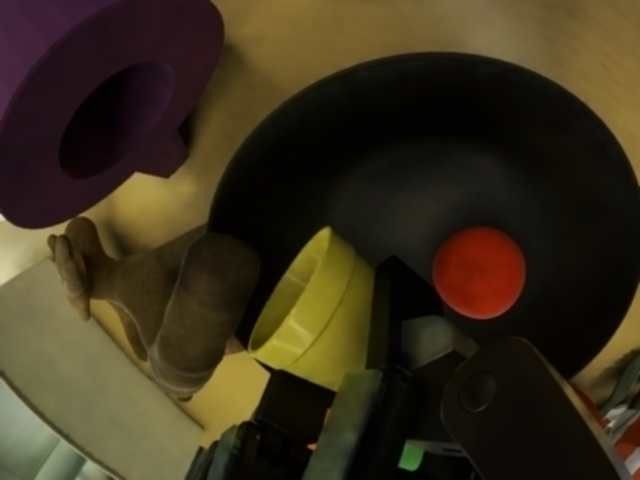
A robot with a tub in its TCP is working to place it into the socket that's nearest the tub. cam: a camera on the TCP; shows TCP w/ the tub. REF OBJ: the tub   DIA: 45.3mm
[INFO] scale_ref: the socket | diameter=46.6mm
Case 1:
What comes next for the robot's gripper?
Tilt the tub's back end 10° toward the bottom of the picture and 5° to the far side, pivoting on its leading end. Move the tub 2 mm to the far side. Then guide it straight in.

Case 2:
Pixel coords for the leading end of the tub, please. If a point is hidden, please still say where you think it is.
(286, 288)

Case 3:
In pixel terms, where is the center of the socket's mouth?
(119, 123)

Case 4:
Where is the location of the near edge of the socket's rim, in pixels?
(91, 91)

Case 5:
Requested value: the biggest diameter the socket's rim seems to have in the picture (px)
149 px

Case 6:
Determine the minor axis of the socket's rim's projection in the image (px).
70 px

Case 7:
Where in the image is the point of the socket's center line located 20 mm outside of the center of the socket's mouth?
(159, 165)

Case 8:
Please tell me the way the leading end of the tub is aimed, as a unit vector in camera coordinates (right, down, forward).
[-0.82, -0.55, -0.17]

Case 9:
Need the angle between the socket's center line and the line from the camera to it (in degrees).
61°

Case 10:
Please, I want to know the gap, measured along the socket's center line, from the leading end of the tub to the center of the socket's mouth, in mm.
72 mm

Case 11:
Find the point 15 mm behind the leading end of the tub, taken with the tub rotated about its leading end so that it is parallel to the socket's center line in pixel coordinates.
(322, 319)

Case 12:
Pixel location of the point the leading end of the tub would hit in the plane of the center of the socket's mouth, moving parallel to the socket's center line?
(117, 121)
